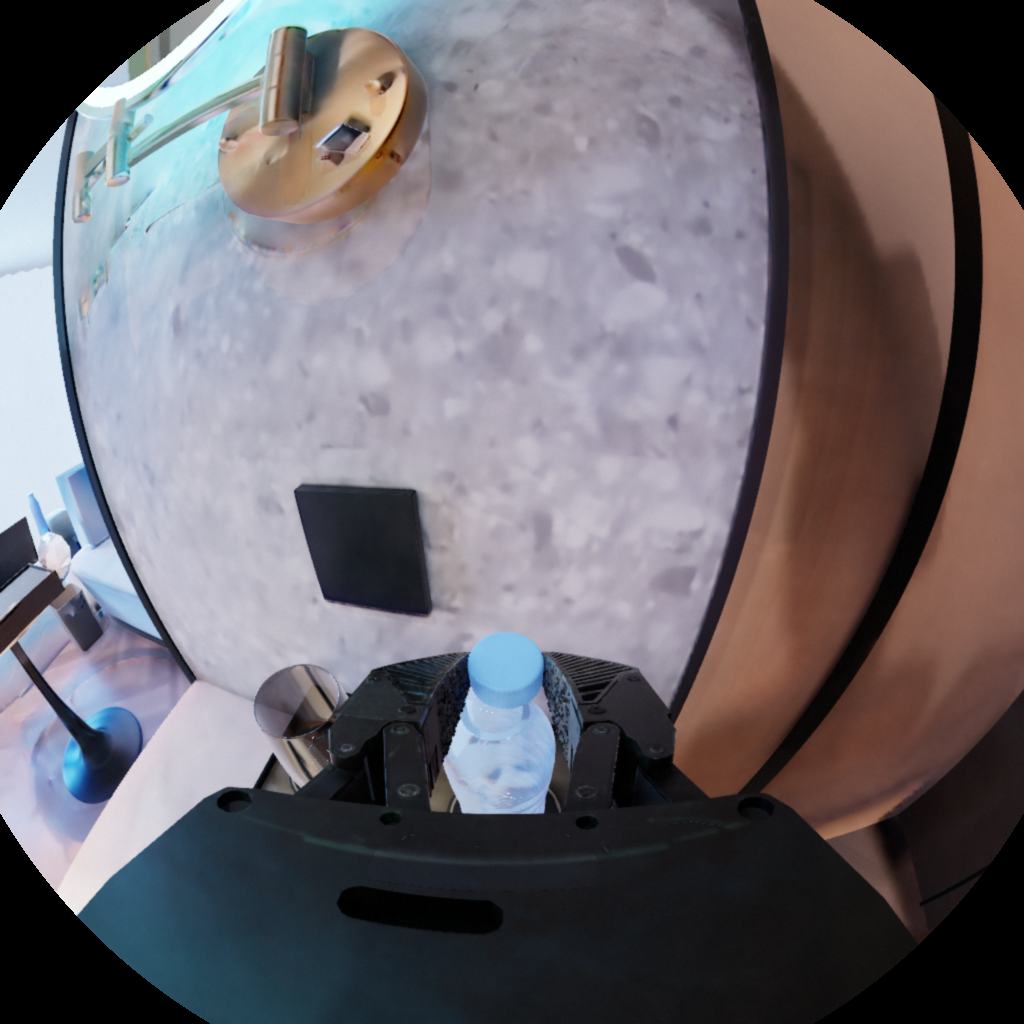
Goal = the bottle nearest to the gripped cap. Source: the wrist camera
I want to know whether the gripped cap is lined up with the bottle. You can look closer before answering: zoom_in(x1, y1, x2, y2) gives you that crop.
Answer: zoom_in(440, 620, 600, 780)
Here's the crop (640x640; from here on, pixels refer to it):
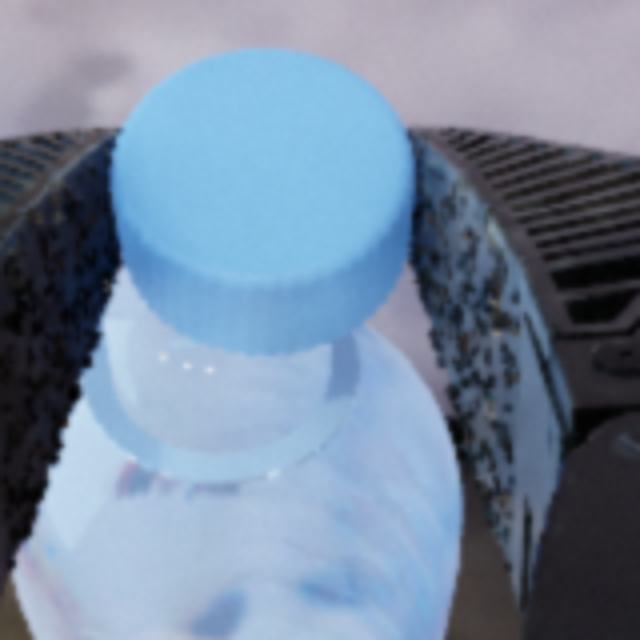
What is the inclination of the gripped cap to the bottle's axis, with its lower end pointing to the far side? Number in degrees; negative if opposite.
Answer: 6
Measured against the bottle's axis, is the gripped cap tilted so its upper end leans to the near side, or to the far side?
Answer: Near side
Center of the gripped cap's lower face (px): (265, 232)
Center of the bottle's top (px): (217, 314)
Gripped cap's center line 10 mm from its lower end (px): (262, 180)
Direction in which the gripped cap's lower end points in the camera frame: [0.02, 0.83, 0.56]
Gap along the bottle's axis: 14.5 mm
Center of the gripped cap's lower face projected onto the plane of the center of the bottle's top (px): (268, 312)
